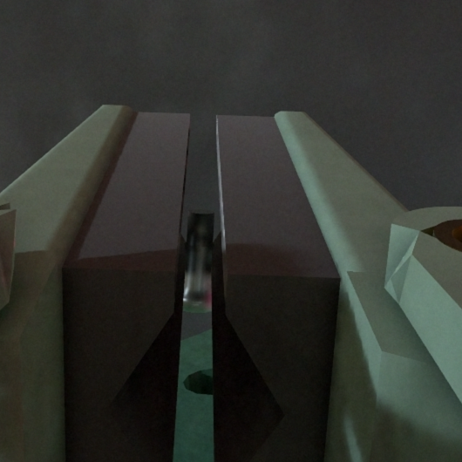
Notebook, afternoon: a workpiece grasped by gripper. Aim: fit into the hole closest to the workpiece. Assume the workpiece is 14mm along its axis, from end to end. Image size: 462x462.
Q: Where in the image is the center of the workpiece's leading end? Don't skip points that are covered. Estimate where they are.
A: (196, 308)

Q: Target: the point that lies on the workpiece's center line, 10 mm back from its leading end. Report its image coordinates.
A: (199, 237)

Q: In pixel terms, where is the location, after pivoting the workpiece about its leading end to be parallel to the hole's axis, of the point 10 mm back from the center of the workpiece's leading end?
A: (190, 237)

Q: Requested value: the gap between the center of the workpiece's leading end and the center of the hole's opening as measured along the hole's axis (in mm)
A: 9.8 mm

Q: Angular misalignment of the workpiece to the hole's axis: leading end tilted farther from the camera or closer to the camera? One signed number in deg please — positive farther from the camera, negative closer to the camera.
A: -1

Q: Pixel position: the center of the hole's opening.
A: (213, 380)

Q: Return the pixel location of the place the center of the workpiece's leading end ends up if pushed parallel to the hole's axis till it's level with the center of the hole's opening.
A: (201, 376)

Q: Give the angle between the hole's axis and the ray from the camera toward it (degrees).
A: 66°

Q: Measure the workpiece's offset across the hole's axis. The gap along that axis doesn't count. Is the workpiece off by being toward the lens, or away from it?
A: Away from the lens, 1.6 mm.

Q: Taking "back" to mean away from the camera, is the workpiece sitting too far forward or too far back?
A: too far back

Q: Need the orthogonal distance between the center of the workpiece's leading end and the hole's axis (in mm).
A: 2.3 mm
